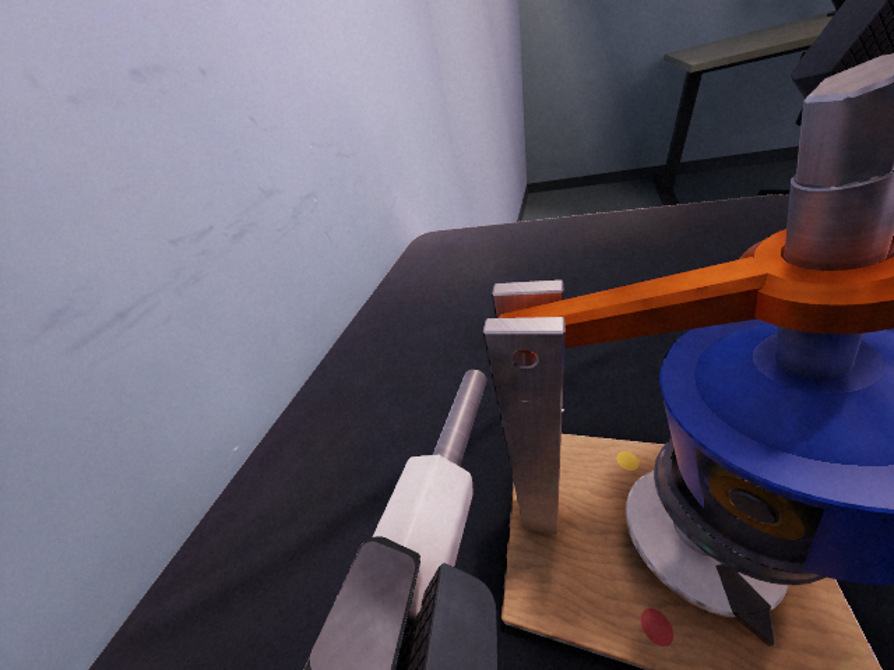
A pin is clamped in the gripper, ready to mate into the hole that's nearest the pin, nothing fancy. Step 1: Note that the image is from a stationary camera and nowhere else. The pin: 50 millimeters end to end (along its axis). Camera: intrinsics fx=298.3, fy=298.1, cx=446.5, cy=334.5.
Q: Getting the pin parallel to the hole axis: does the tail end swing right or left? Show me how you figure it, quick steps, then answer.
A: Leading end at [476, 375]
30 mm back along its center line: [438, 482]
If it were straight, that would be at [448, 493]
The difference has a component of 10.7 px left
At about 5.12 px/mm, that's 10.7 / 5.12 = 2.1 mm
Its tail end leans asin(2.1 / 30) = 4° that way, so its leading end points right
Answer: right

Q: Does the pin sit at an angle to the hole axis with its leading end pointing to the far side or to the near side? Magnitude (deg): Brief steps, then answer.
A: Leading end at [476, 375]
30 mm back along its center line: [438, 482]
If it were straight, that would be at [448, 493]
The difference has a component of 6.6 px to the near side
At about 1.76 px/mm, that's 6.6 / 1.76 = 3.8 mm
Its tail end leans asin(3.8 / 30) = 7° that way, so its leading end points to the far side
Answer: 7° to the far side

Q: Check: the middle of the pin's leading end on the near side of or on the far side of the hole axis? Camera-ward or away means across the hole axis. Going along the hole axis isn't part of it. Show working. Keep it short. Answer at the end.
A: Leading end at [476, 375], hole at [524, 359]
Gap along the axis ≈ 6.7 mm
Pushed straight in, it lands at [480, 357]
Its miss has a component of 5.7 px to the far side
Scale that way ≈ 2.39 px/mm
Offset = 5.7 / 2.39 = 2.4 mm
Answer: far side

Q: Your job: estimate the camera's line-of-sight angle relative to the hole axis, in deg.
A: 48

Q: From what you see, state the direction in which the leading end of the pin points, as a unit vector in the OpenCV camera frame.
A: [0.32, -0.58, 0.75]

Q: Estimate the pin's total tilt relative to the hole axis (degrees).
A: 8
